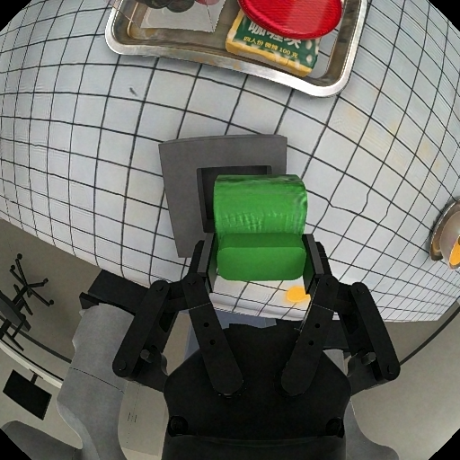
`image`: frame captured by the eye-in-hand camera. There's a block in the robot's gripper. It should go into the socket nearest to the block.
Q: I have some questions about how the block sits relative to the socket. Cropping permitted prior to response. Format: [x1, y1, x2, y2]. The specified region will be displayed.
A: [120, 100, 330, 310]
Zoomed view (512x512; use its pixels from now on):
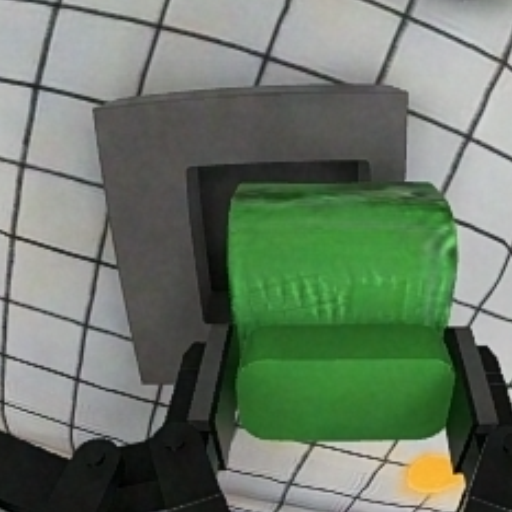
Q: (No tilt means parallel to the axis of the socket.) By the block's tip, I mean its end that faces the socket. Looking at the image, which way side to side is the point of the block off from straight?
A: Right
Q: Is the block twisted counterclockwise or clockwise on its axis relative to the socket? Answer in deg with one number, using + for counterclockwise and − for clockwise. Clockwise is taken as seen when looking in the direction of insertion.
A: 0
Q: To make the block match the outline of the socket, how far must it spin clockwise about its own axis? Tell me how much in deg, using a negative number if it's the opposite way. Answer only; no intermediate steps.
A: 0
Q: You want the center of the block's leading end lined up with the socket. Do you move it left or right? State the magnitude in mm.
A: Left, 18.8 mm
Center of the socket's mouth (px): (280, 246)
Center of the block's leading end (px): (335, 269)
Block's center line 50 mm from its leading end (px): (341, 346)
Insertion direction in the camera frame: [0.01, -0.50, 0.86]
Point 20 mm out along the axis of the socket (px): (281, 268)
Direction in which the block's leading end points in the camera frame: [0.08, -0.49, 0.87]
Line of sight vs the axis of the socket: 22°
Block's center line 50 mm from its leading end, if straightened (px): (355, 349)
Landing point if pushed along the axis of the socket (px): (329, 244)
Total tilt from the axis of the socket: 4°
